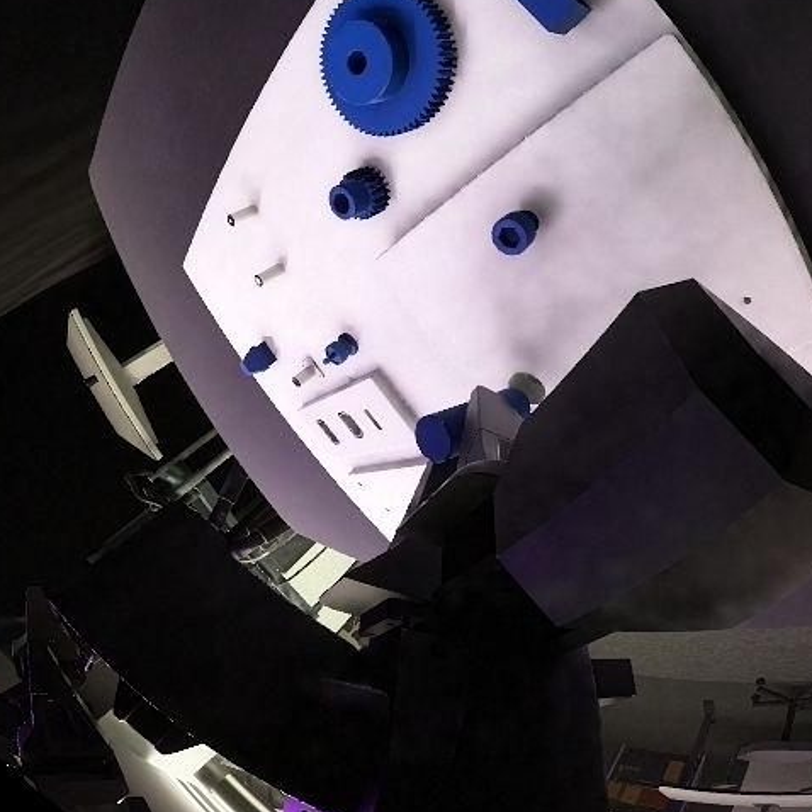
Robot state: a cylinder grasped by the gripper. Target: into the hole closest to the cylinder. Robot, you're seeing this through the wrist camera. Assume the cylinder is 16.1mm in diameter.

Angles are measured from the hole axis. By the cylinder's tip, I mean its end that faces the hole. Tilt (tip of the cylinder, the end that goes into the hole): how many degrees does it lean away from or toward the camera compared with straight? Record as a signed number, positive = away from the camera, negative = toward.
18°

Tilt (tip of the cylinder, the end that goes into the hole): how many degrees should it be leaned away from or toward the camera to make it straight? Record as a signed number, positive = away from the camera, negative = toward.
-18°

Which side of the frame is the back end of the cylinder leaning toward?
Left

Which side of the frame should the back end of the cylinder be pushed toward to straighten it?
Right
